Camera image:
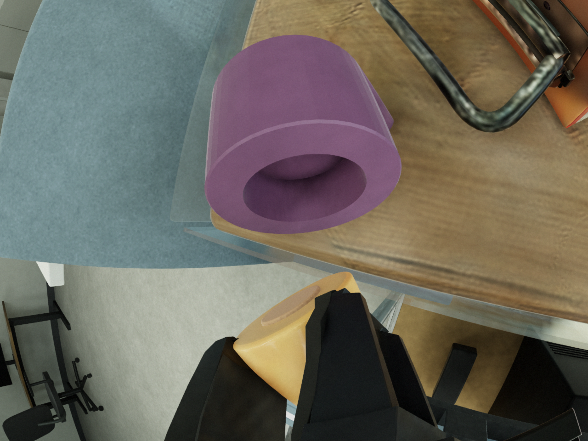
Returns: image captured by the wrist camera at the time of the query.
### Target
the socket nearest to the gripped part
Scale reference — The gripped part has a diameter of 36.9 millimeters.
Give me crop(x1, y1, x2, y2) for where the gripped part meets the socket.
crop(130, 60, 440, 370)
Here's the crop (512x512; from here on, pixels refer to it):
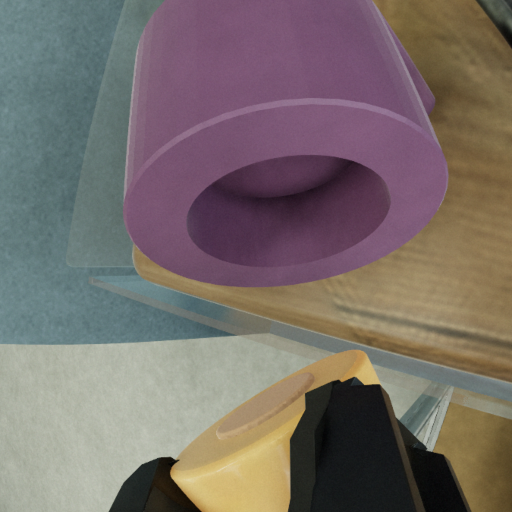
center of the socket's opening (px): (290, 220)
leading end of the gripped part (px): (260, 402)
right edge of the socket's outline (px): (389, 208)
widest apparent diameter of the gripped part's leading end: 226 px
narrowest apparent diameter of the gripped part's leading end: 39 px
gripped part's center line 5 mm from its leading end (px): (276, 428)
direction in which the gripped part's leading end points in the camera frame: [-0.53, -0.85, 0.06]
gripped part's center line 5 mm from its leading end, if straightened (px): (263, 433)
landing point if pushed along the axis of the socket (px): (241, 231)
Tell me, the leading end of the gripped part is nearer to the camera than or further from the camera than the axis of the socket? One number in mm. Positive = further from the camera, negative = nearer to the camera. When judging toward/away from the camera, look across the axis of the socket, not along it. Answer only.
1.7
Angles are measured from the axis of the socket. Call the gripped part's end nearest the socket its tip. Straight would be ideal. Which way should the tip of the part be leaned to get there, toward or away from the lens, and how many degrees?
Away from the lens, 22°
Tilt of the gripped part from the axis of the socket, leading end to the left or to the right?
left
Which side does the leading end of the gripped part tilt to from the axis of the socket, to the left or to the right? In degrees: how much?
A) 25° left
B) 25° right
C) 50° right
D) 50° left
A
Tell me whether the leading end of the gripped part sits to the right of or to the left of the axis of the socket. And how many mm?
left, 9.1 mm
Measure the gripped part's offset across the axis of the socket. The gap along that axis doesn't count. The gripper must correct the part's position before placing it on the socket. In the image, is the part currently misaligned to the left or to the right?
To the left
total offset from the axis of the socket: 9.3 mm
